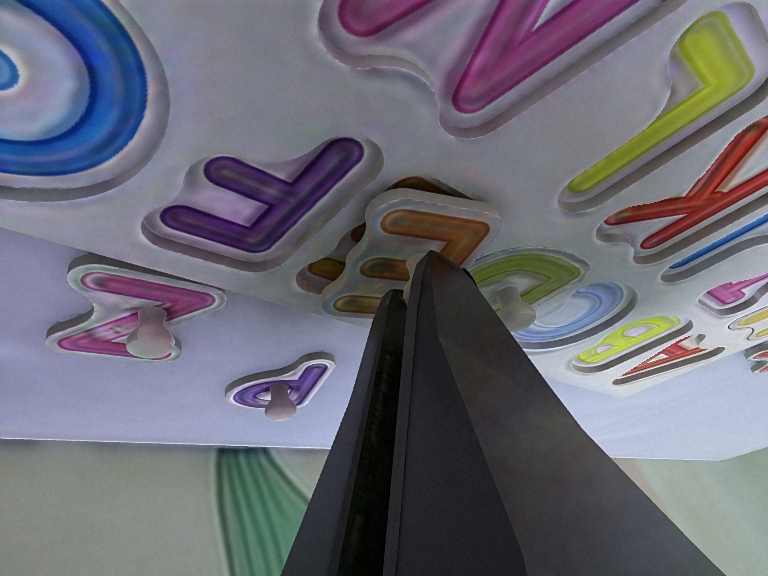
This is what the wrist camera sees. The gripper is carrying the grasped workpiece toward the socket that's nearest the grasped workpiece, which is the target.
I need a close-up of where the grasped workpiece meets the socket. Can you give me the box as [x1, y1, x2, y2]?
[160, 50, 600, 490]
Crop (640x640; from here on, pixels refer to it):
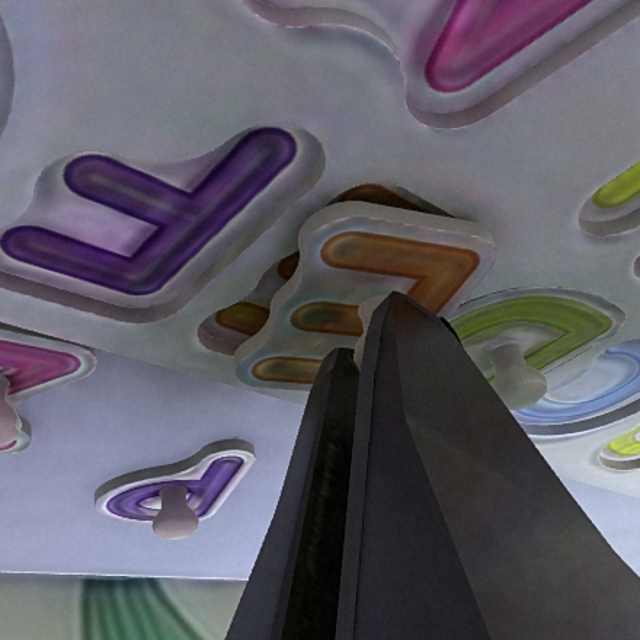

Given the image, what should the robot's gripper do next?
Turn the grasped workpiece 18° clockwise, as seen from its rear end. Shift the grasped workpiece 0.0017 m left. Then push it straight in.

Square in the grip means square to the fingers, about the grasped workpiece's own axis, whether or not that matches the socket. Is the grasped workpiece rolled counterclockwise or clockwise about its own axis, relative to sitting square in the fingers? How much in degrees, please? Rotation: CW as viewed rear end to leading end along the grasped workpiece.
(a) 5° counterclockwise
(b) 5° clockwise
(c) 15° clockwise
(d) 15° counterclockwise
d

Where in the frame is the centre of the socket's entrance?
(340, 295)

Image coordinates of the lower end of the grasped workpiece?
(353, 305)

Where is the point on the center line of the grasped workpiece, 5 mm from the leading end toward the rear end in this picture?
(359, 330)

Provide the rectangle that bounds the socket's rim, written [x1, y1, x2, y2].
[200, 186, 488, 375]

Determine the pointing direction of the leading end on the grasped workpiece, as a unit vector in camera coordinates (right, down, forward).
[-0.17, -0.83, 0.53]

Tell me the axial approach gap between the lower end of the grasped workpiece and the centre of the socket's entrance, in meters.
0.0023 m
